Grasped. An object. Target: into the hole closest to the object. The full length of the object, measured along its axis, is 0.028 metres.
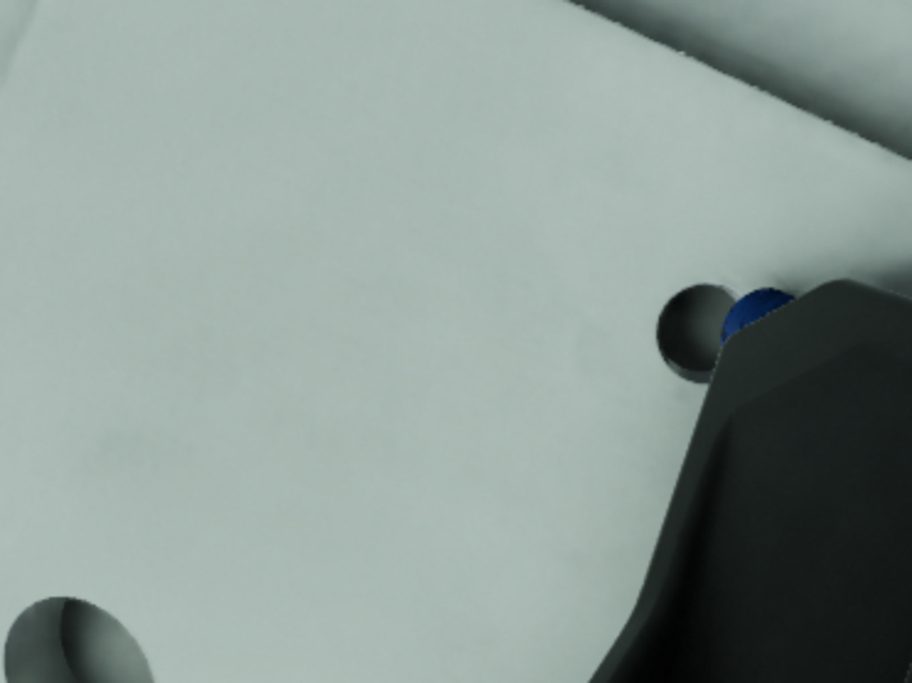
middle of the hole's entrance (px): (707, 333)
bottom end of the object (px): (759, 330)
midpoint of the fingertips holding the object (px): (844, 358)
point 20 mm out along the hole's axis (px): (720, 345)
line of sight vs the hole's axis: 4°

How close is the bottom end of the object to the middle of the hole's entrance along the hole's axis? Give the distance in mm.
Can't tell exactly from nearly end-on: about 0 to 4 mm. A side view would help.
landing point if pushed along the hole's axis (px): (757, 329)

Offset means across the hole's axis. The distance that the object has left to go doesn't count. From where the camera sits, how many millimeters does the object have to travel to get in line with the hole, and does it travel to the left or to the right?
4.5 mm, to the left

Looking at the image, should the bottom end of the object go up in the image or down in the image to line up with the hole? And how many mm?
down, 0.4 mm
